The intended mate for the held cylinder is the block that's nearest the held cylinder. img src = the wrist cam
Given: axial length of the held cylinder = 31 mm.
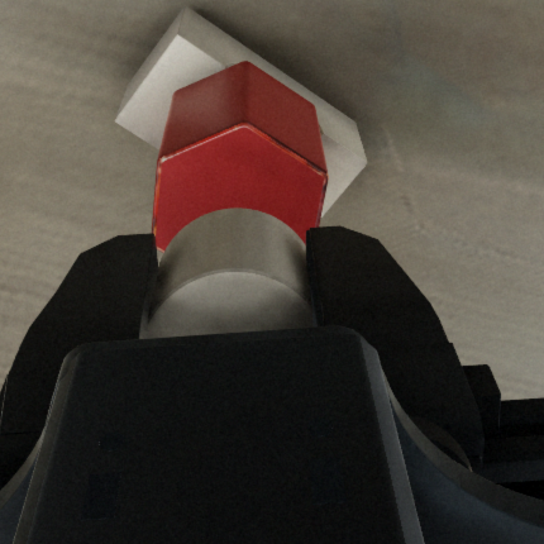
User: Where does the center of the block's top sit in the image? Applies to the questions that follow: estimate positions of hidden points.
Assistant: (238, 211)
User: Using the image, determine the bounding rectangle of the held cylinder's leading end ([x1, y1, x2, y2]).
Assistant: [157, 206, 315, 358]
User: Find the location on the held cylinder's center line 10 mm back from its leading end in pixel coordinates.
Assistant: (236, 306)
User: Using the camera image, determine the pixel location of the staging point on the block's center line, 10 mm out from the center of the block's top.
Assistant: (238, 235)
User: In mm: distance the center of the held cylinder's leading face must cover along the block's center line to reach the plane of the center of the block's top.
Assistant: 32 mm
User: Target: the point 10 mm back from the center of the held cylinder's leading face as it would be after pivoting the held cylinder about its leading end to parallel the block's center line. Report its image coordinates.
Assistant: (235, 317)
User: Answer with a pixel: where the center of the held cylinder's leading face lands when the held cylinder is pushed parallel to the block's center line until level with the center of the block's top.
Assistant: (238, 199)
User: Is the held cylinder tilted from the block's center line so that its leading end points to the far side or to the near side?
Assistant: Far side
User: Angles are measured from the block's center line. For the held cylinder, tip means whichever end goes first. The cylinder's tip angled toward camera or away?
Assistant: away
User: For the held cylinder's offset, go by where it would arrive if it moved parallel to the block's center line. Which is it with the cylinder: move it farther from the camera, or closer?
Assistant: Move it farther from the camera, 3 mm.
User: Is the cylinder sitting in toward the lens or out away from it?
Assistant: in
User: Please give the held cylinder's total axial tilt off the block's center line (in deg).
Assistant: 11.9
